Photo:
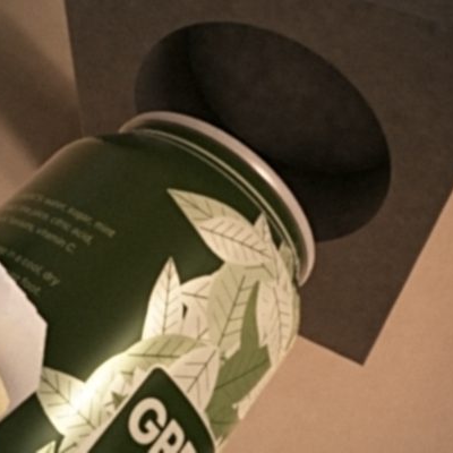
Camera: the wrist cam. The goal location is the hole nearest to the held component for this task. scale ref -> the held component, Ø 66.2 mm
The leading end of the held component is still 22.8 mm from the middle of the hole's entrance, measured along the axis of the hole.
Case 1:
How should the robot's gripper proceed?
Swing the held component's rear end 5.3° right and 4.5° toward the camera, pivoting on its leading end. Then guide it straight in.
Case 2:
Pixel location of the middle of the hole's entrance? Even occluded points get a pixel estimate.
(252, 145)
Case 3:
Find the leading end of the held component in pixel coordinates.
(210, 206)
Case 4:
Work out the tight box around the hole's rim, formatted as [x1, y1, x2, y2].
[135, 21, 391, 243]
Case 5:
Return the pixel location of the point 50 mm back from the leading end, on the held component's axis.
(70, 369)
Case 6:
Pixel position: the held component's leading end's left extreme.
(121, 133)
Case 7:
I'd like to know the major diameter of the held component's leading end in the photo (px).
237 px
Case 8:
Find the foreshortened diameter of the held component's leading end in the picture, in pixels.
122 px
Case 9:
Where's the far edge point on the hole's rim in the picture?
(207, 210)
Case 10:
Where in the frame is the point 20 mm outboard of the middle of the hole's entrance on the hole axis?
(215, 198)
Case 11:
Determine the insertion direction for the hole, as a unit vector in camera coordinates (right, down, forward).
[0.51, -0.69, 0.51]
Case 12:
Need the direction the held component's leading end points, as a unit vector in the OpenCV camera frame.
[0.60, -0.67, 0.44]
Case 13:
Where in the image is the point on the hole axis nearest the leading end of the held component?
(210, 206)
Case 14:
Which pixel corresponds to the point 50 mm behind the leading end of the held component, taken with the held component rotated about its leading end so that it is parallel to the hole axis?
(91, 378)
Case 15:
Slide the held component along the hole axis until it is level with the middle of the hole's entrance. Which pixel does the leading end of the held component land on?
(252, 144)
